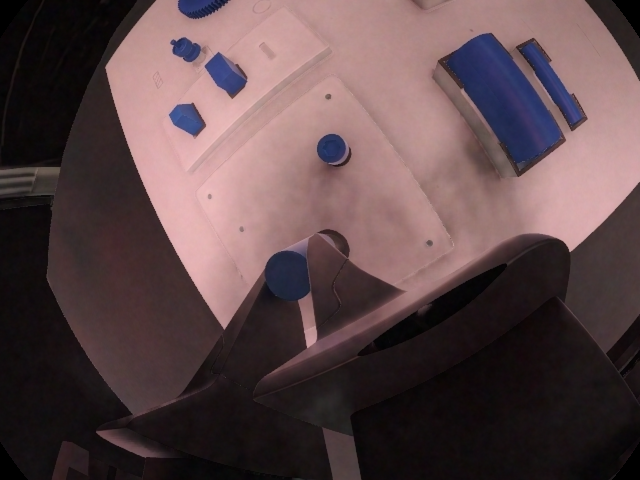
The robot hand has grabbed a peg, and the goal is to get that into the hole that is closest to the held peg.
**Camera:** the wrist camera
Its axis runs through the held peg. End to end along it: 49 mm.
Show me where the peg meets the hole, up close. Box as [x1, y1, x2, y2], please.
[260, 180, 370, 290]
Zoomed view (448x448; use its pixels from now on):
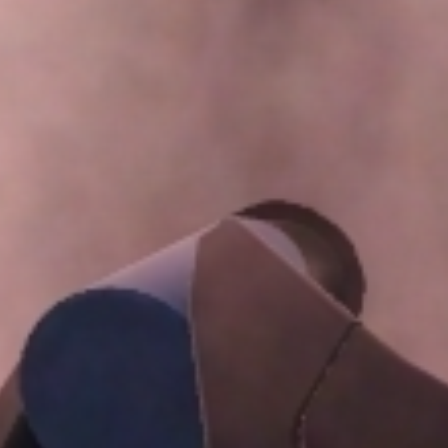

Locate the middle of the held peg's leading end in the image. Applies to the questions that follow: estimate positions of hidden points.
[243, 284]

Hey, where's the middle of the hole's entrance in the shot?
[280, 287]

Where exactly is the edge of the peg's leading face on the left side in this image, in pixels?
[178, 281]

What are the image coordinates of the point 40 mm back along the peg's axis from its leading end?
[147, 363]

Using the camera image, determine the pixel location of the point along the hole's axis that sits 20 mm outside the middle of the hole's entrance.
[238, 325]

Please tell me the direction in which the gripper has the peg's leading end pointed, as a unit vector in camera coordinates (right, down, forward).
[0.20, -0.13, 0.97]

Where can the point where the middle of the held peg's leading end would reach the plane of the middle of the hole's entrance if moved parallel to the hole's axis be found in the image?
[262, 269]

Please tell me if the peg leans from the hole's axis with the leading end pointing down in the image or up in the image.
Down

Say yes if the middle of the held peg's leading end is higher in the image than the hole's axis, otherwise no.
Yes

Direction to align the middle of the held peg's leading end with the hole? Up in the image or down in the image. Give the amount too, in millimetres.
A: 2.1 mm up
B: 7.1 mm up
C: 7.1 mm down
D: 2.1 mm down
D

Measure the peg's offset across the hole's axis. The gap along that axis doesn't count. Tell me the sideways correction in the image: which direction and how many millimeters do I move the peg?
Right, 2.3 mm

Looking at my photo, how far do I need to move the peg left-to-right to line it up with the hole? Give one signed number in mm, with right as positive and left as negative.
+2.3 mm

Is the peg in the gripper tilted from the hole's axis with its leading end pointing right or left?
Left

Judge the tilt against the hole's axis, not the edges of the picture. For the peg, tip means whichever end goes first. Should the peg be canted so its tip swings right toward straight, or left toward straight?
Right
